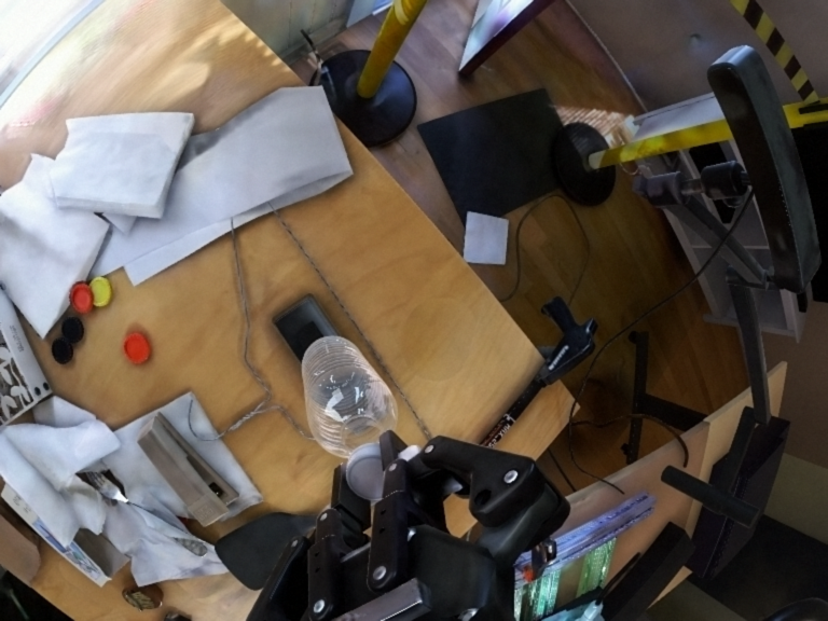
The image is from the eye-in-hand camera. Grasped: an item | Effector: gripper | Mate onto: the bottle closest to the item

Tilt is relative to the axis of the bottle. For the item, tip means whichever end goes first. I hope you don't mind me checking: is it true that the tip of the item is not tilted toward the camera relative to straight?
Yes

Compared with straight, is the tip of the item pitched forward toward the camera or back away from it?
The tip is pitched back away from the camera.

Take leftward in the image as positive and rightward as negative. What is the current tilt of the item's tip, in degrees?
-13.5°

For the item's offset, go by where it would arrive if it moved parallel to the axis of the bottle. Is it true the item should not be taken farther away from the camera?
Yes

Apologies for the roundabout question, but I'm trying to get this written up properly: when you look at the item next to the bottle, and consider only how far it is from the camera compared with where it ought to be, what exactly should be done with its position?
Move it closer to the camera
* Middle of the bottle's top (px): [362, 436]
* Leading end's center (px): [374, 467]
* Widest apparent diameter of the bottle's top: 46 px
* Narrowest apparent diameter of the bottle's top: 40 px
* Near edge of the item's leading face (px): [364, 443]
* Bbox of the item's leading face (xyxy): [347, 442, 402, 490]
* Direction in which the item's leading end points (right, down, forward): [-0.04, -0.05, 1.00]
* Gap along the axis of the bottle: 33.9 mm
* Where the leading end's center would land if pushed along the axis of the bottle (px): [362, 440]
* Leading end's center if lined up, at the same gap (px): [374, 463]
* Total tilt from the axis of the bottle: 16.1 degrees
